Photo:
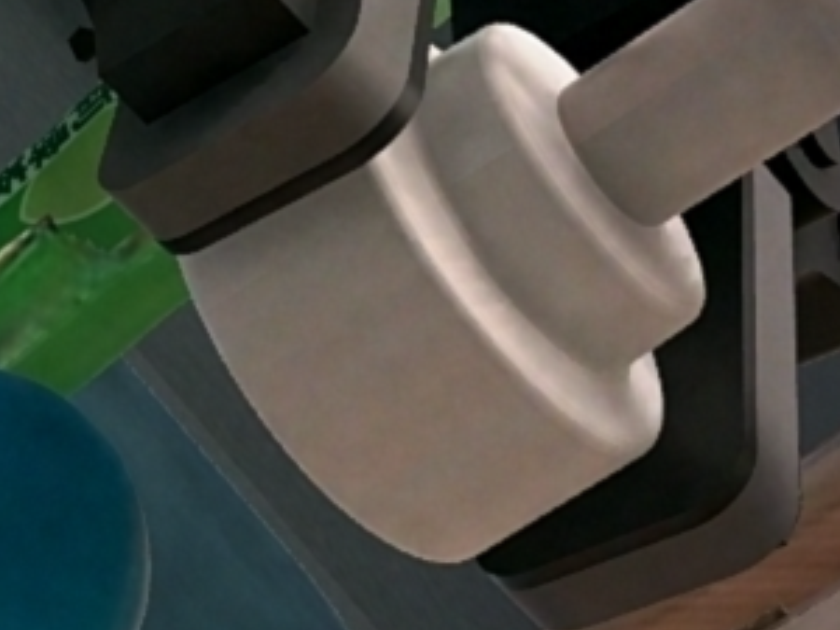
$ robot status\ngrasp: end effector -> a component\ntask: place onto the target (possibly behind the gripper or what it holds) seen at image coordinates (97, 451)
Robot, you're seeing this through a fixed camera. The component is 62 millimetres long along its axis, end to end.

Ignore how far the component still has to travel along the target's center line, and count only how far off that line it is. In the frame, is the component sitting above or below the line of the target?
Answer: Below
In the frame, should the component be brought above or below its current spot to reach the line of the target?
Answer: Above
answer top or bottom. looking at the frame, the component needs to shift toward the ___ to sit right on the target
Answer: top
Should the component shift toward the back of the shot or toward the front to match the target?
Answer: Toward the front
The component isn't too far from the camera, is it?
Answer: Yes, it is.
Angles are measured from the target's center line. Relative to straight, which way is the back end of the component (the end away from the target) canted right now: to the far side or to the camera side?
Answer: Camera side
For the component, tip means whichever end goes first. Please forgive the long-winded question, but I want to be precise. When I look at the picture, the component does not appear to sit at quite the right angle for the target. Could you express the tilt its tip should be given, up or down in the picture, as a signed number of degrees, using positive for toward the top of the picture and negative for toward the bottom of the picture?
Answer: -3°
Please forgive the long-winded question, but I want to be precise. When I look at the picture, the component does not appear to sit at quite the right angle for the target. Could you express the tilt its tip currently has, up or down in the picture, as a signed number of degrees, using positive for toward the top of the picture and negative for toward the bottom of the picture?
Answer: +3°
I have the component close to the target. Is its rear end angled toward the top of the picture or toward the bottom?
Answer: Bottom
